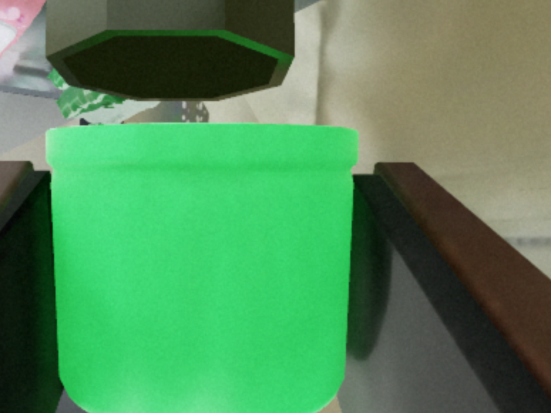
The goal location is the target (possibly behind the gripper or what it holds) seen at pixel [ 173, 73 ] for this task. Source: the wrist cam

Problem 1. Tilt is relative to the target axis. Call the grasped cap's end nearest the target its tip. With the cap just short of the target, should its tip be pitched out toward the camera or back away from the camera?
Back away from the camera
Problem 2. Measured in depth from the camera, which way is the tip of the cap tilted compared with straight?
Toward the camera
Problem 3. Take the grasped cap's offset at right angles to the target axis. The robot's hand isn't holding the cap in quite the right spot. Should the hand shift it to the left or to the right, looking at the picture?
It should shift it to the left.
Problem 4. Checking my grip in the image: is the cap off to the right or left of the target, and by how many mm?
Right, 2.9 mm
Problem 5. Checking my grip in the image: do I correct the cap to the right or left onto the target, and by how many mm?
Left, 2.9 mm
